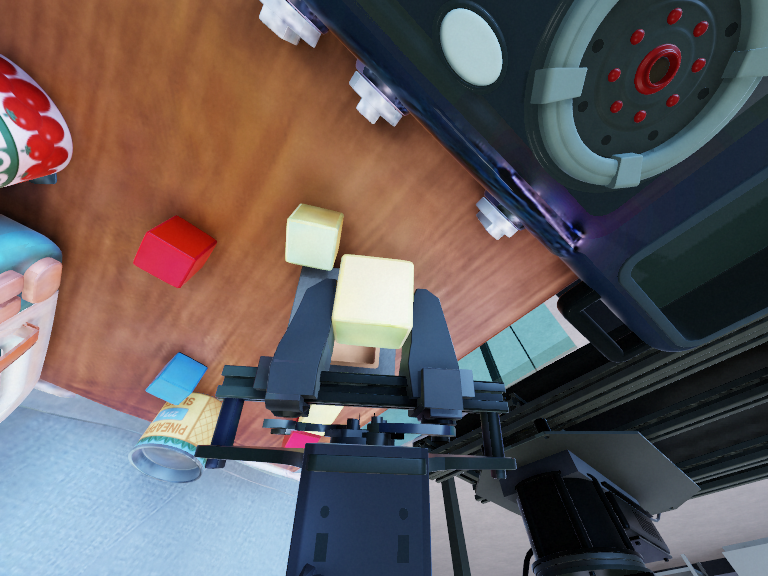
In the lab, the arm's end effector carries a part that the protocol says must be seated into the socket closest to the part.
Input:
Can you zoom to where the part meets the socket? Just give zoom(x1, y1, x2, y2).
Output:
zoom(260, 230, 440, 410)
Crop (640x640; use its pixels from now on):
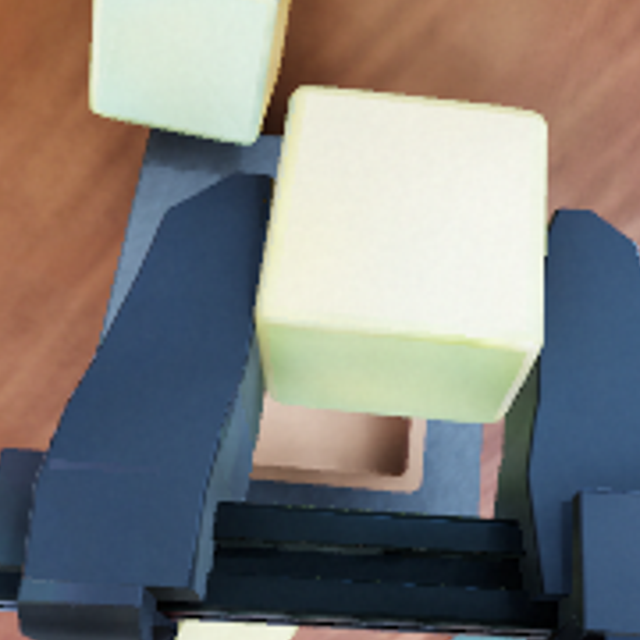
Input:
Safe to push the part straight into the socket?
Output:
No. Shift the part 11 mm to the left and 5 mm further from the camera. Then push it straight in.
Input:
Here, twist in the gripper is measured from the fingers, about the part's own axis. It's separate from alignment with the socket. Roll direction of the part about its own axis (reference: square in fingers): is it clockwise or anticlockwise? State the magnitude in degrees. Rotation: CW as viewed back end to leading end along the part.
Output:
Clockwise, 2 degrees
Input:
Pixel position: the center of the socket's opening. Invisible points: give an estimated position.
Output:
[316, 371]
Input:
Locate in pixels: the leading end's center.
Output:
[394, 309]
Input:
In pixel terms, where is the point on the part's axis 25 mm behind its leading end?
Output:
[407, 223]
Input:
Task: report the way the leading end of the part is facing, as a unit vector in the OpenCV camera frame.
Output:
[-0.09, 0.47, 0.88]
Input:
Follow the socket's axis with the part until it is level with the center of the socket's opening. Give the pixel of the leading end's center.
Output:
[382, 401]
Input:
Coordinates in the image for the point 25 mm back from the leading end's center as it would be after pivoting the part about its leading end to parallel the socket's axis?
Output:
[407, 220]
